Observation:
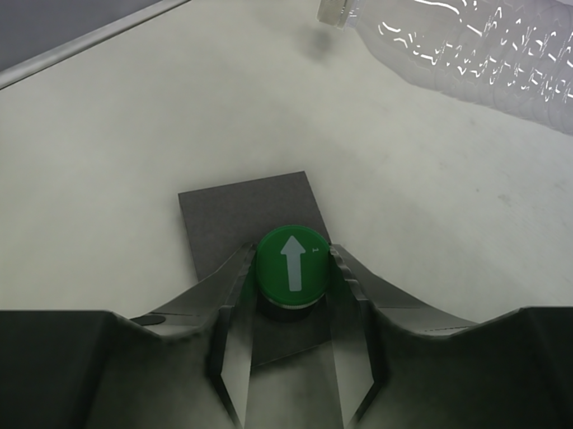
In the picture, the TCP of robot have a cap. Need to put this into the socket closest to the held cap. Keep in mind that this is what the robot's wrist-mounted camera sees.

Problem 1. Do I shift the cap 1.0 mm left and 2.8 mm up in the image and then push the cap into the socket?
No. That move goes the wrong way. Swing the cap's top 11° right and 7° up in the image, pivoting on its leading end. Shift the cap 1.0 mm left and 2.8 mm down in the image. Then push it straight in.
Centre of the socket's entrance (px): (285, 283)
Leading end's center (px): (293, 269)
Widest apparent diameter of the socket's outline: 78 px
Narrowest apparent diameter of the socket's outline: 74 px
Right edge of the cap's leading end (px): (331, 270)
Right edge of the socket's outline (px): (322, 285)
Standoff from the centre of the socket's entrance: 10.1 mm
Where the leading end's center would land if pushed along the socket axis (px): (287, 276)
